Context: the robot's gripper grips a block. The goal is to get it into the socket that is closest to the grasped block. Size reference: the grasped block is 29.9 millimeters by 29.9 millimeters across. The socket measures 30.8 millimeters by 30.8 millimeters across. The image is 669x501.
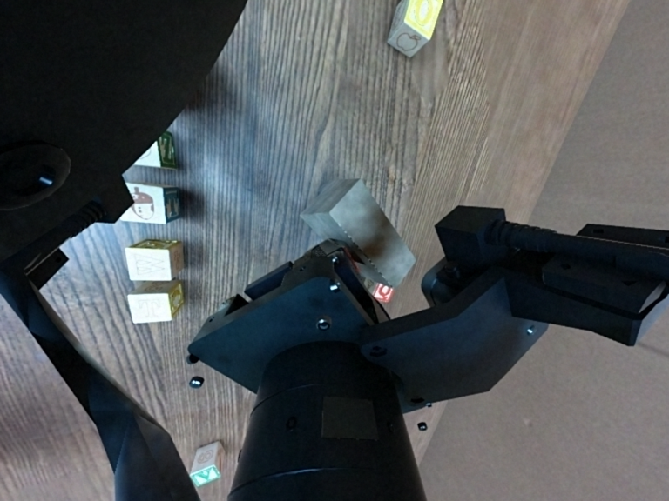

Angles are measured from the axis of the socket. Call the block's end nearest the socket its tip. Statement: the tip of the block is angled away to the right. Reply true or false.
true
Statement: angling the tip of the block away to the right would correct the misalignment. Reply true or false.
false
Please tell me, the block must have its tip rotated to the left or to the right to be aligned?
To the left.
